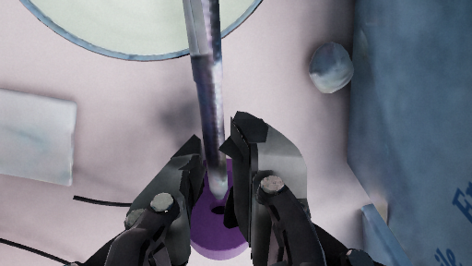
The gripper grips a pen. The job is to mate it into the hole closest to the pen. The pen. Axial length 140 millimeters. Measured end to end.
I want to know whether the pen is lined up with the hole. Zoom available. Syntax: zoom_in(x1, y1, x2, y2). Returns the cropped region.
zoom_in(160, 130, 260, 230)
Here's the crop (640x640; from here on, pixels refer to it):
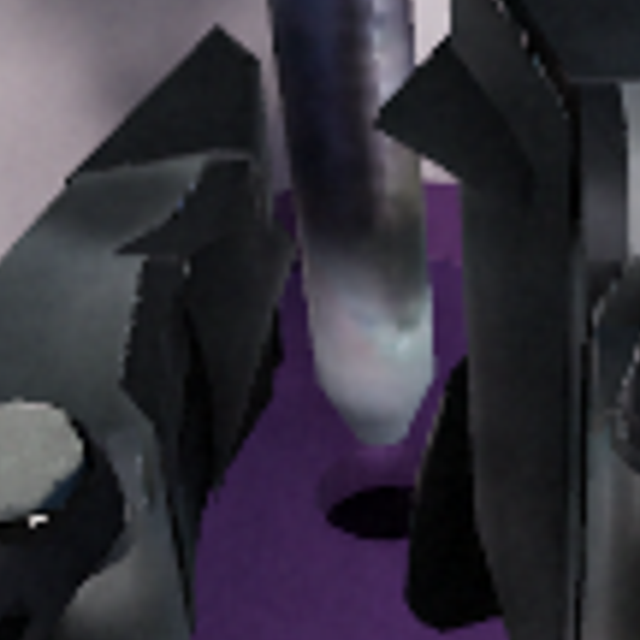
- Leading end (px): (381, 434)
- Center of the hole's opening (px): (387, 491)
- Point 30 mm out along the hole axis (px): (386, 378)
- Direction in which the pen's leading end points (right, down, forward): [0.02, 0.73, 0.68]
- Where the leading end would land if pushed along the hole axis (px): (382, 486)
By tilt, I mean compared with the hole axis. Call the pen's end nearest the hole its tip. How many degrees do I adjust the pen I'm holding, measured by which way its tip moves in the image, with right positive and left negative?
-3°
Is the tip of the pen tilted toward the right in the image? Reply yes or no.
yes
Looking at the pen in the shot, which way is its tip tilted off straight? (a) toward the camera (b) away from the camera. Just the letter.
a
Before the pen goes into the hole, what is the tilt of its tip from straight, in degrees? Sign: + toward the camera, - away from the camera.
+13°
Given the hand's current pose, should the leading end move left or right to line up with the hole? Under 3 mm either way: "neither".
neither
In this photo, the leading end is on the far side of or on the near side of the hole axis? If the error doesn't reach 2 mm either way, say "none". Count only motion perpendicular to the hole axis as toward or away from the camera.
none
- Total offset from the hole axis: 0.001 m
